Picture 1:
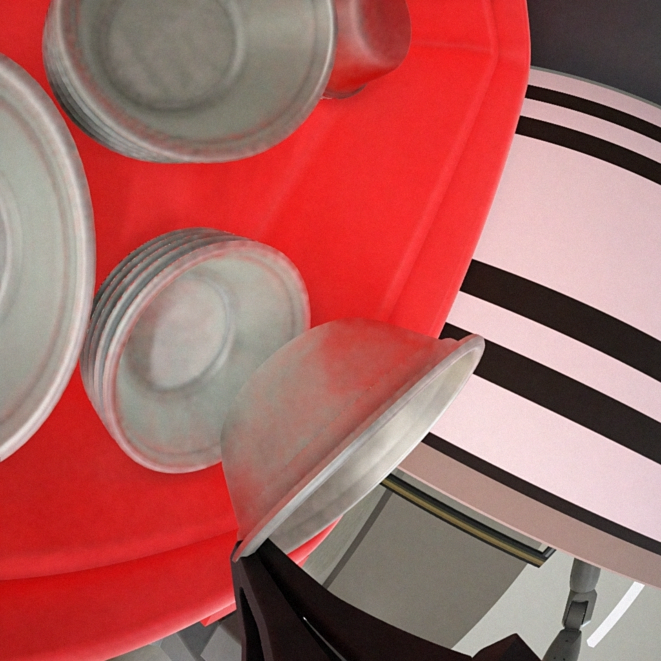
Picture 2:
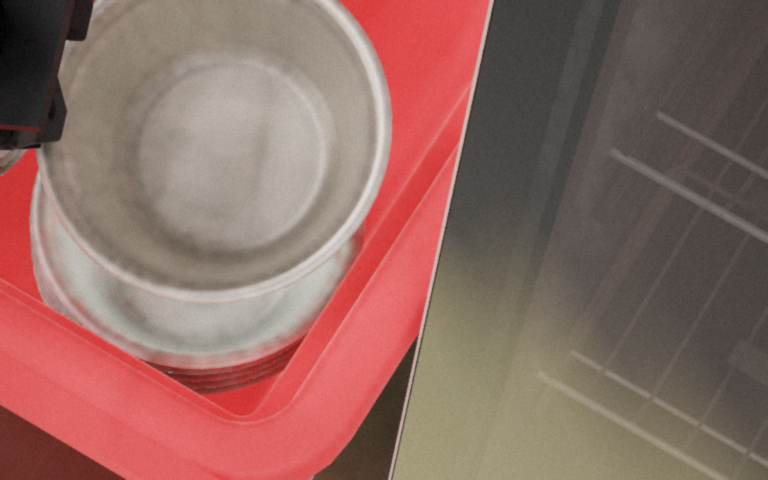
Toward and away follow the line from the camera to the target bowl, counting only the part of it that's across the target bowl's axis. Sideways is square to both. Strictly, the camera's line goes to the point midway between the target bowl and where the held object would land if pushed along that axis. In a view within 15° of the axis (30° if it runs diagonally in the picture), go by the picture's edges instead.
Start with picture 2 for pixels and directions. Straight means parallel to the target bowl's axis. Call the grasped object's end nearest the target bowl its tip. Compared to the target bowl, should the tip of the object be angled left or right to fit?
Left.
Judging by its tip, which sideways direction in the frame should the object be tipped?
Left
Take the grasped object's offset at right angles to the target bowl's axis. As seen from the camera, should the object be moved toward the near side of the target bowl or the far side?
near
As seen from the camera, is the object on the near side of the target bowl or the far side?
far
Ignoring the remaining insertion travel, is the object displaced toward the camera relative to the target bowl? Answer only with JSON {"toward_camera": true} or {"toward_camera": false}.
{"toward_camera": false}
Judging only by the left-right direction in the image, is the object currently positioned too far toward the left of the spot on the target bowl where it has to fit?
No
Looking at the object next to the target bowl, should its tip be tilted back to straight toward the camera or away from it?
Its tip should be tilted back toward the camera.
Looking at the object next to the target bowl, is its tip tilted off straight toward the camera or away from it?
Its tip is tilted off away from the camera.
